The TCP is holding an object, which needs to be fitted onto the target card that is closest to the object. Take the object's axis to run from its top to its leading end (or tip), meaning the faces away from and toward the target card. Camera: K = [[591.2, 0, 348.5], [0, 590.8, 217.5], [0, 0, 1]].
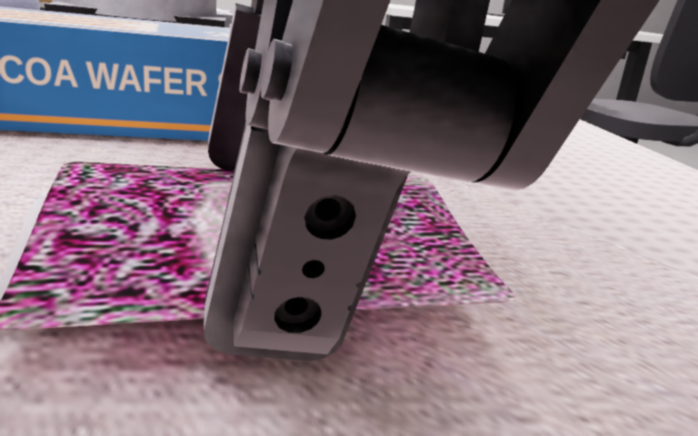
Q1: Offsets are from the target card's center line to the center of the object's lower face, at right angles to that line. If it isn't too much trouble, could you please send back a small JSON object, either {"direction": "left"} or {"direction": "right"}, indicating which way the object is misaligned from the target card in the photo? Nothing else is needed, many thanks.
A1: {"direction": "right"}
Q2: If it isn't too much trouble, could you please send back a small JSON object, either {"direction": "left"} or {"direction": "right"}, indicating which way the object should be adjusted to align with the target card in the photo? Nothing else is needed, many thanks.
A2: {"direction": "left"}
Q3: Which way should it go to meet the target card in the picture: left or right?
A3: Left
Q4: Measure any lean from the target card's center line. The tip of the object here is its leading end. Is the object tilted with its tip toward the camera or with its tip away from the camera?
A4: It's tilted 8° with its tip away from the camera.
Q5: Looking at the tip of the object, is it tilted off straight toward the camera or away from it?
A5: Away
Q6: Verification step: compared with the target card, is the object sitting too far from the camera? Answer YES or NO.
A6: NO
